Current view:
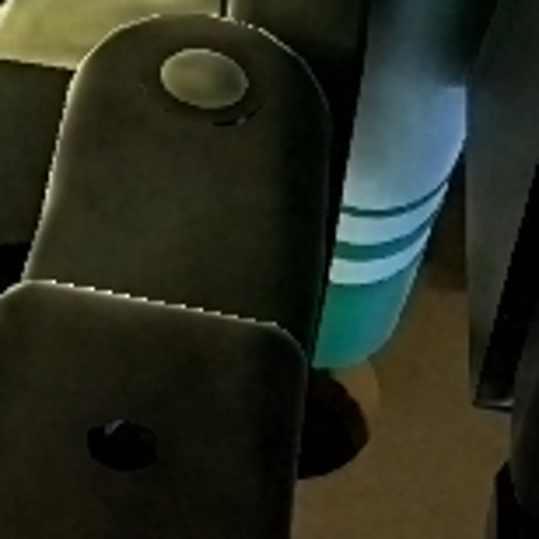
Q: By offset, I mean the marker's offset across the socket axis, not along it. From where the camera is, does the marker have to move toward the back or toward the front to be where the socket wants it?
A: front
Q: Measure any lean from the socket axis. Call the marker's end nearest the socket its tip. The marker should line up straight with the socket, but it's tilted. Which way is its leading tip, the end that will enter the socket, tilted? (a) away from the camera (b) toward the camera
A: a
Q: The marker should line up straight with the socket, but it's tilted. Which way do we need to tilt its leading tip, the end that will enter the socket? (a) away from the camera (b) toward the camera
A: b
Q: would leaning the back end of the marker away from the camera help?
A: yes
